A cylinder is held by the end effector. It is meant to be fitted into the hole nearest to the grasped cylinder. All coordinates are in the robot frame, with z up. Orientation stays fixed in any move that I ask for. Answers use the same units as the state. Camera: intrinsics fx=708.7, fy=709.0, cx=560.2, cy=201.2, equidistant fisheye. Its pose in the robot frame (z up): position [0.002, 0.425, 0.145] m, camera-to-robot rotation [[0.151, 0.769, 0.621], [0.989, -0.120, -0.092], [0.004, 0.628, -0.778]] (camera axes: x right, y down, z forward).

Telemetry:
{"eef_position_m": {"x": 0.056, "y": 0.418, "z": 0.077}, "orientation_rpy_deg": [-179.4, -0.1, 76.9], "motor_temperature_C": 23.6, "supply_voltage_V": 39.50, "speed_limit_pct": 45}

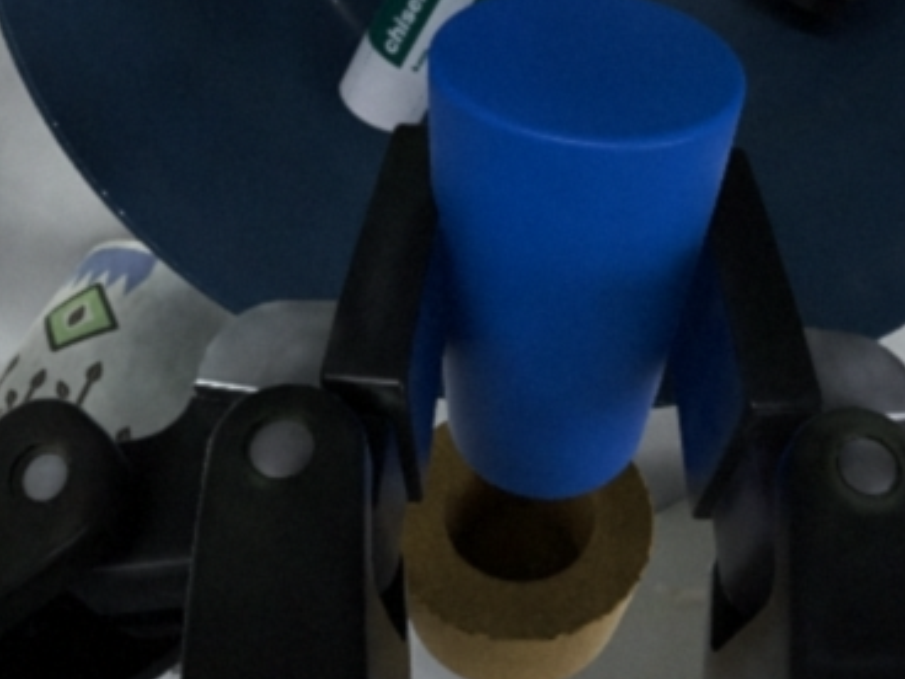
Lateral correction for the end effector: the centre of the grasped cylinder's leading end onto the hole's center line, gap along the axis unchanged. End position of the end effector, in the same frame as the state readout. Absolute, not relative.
{"x": 0.055, "y": 0.416, "z": 0.071}
